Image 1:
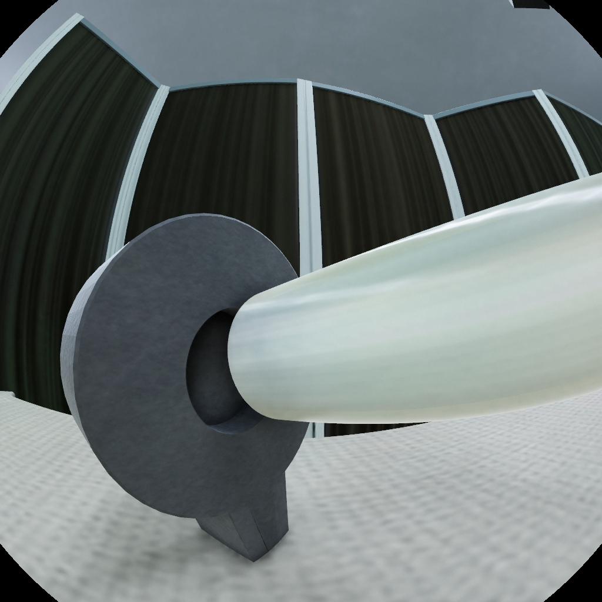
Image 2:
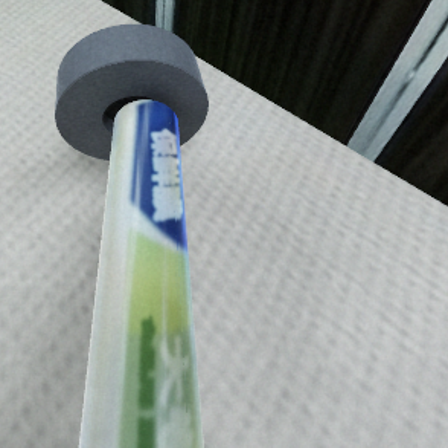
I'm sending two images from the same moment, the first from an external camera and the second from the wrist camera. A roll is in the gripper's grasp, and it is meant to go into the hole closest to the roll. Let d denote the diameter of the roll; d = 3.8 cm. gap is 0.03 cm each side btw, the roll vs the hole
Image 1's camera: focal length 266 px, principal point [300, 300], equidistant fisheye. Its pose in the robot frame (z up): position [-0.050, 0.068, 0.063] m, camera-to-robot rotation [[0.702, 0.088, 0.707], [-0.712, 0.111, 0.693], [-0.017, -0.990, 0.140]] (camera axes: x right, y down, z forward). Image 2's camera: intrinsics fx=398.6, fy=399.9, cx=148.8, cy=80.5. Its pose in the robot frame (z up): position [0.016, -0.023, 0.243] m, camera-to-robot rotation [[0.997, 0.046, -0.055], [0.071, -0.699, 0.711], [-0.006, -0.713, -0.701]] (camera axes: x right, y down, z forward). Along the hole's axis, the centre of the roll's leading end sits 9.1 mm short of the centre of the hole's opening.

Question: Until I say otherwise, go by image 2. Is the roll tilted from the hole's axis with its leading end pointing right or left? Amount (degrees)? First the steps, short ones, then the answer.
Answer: Leading end at [146, 122]
50 mm back along its center line: [145, 191]
If it were straight, that would be at [157, 198]
The difference has a component of 11.5 px left
At about 1.99 px/mm, that's 11.5 / 1.99 = 5.8 mm
Its rear end leans asin(5.8 / 50) = 7° that way, so its leading end points right
Answer: right, 7°
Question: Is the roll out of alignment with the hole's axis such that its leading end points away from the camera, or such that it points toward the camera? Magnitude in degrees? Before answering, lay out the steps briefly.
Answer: Leading end at [146, 122]
50 mm back along its center line: [145, 191]
If it were straight, that would be at [157, 198]
The difference has a component of 7.3 px toward the camera
At about 1.02 px/mm, that's 7.3 / 1.02 = 7.2 mm
Its rear end leans asin(7.2 / 50) = 8° that way, so its leading end points away from the camera
Answer: away, 8°
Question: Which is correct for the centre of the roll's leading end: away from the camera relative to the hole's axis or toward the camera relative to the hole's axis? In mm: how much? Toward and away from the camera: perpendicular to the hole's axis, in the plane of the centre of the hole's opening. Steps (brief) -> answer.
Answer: Image 2: leading end at [146, 122], hole at [133, 117]
Image 1: leading end at [278, 354], hole at [240, 371]
Let g be the gap along the axis, d the offset away from image 2's camera, and s the offset to the right in image 2
s ≈ 7.2 mm
In image 2 it looks 3.9 mm out along the axis: 0.76 g + 0.65 d - 0.01 s = 3.9
In image 1 it looks -6.1 mm across the axis (down is positive): 0.97 d - 0.24 s = -6.1
Solving: g = 9.1 mm, d = -4.5 mm
Answer: toward, 4.5 mm
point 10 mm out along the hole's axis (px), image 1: [265, 374]
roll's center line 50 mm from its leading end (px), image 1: [455, 321]
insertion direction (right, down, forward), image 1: [-0.83, 0.09, 0.54]
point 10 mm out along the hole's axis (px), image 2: [135, 130]
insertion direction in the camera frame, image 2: [-0.12, -0.69, 0.71]
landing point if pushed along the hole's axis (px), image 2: [144, 111]
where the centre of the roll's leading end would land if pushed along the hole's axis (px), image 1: [255, 353]
